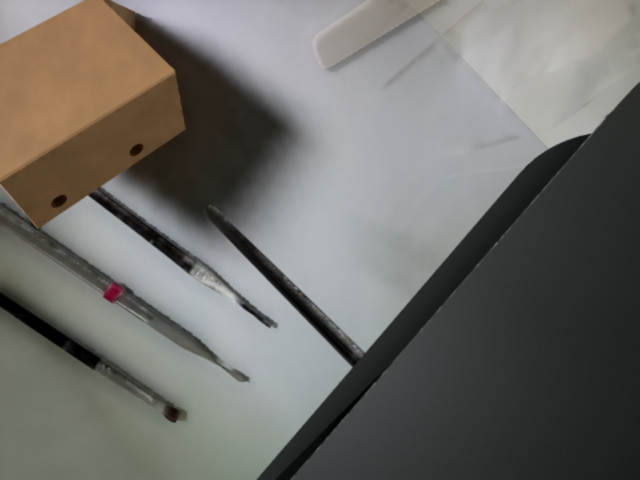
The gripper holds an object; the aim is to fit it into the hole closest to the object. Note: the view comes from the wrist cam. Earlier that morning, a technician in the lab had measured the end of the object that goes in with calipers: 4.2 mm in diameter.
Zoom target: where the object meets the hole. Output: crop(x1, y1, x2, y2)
crop(60, 70, 330, 340)
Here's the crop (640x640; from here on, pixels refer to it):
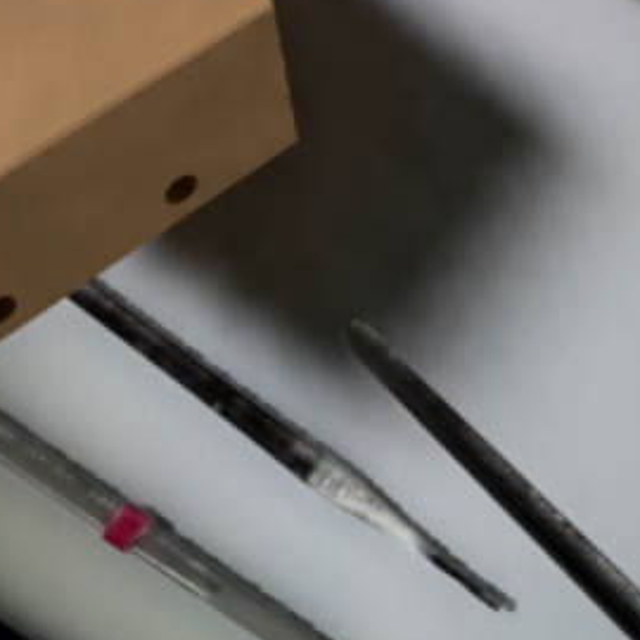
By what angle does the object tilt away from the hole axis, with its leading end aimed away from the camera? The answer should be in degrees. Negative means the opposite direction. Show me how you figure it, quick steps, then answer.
If it were straight, the object would be seen about 67° from end-on
It's seen about 57° from end-on
Its rear end leans 67 - 57 = 10° towards the camera, so its leading end points away from the camera
Answer: 10
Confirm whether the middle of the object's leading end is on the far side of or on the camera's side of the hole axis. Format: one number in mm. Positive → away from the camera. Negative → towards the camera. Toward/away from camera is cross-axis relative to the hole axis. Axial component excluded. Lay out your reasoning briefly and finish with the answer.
Leading end at [348, 327], hole at [181, 189]
Gap along the axis ≈ 34.6 mm
Pushed straight in, it lands at [171, 145]
Its miss has a component of 39.7 px towards the camera
Scale that way ≈ 4.31 px/mm
Offset = 39.7 / 4.31 = 9.2 mm
Answer: -9.2
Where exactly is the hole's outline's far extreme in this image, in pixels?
[188, 196]
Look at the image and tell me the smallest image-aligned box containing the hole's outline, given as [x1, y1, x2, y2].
[165, 174, 197, 204]
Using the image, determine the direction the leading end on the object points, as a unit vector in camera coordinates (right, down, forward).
[-0.68, -0.62, 0.39]
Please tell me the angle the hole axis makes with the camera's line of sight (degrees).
59
